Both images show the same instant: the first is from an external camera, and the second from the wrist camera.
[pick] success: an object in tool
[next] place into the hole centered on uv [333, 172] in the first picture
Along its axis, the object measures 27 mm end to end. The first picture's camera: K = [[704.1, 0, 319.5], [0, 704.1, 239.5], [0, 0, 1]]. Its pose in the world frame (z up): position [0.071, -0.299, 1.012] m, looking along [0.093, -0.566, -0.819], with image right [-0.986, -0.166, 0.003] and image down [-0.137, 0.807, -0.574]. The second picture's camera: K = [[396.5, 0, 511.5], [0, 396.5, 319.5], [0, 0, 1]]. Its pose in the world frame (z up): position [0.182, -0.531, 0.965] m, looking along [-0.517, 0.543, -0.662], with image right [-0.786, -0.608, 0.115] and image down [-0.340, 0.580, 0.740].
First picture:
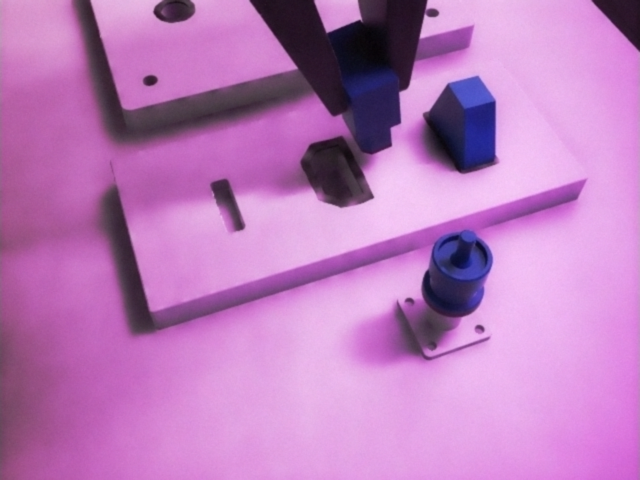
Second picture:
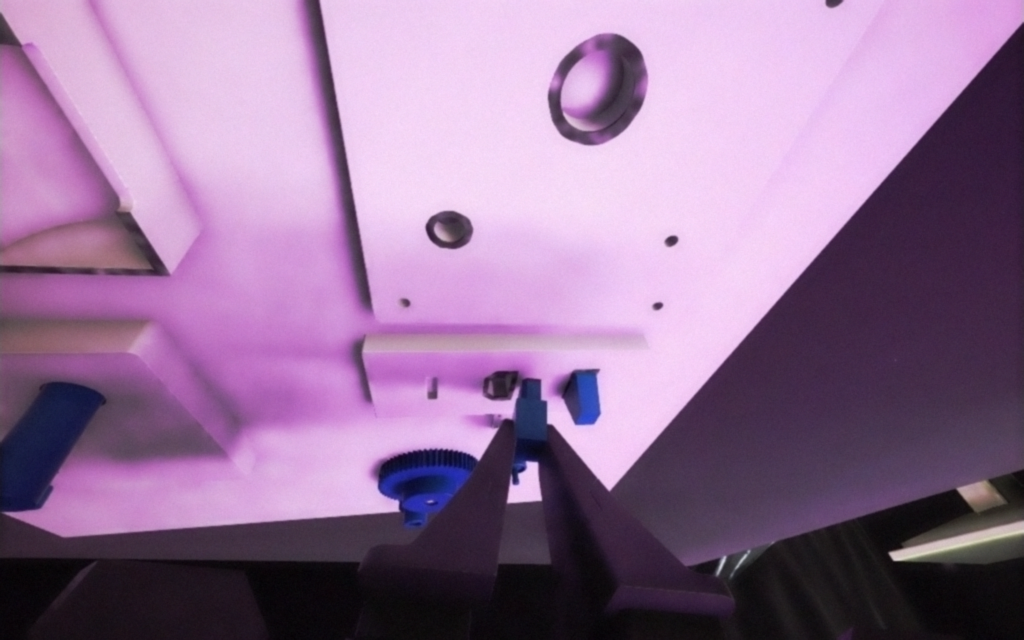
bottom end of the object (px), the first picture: (365, 129)
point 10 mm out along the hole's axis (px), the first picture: (334, 146)
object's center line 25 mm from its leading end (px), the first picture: (356, 62)
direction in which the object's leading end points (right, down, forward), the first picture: [0.14, 0.48, 0.87]
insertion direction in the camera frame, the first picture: [0.00, 0.57, 0.82]
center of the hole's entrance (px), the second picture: (499, 386)
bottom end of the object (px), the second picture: (529, 388)
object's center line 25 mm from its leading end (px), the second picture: (527, 446)
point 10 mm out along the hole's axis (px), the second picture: (501, 406)
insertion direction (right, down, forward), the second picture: [-0.12, -0.74, 0.66]
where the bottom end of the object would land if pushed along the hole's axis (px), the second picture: (527, 377)
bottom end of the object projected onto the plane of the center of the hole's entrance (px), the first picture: (364, 144)

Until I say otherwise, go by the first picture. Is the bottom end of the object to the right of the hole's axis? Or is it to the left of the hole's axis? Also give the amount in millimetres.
right, 7.6 mm

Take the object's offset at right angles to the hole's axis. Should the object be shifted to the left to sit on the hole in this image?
Yes

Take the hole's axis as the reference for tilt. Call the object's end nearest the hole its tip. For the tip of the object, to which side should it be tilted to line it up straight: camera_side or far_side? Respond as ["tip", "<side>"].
["tip", "camera_side"]

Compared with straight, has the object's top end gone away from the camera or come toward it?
Toward

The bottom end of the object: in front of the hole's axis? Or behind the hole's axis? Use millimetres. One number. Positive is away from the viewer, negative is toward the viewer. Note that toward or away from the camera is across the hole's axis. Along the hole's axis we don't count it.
10.7

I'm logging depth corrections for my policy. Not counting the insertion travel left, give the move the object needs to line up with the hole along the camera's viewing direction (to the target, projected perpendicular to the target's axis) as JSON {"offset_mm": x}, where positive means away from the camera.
{"offset_mm": -10.7}
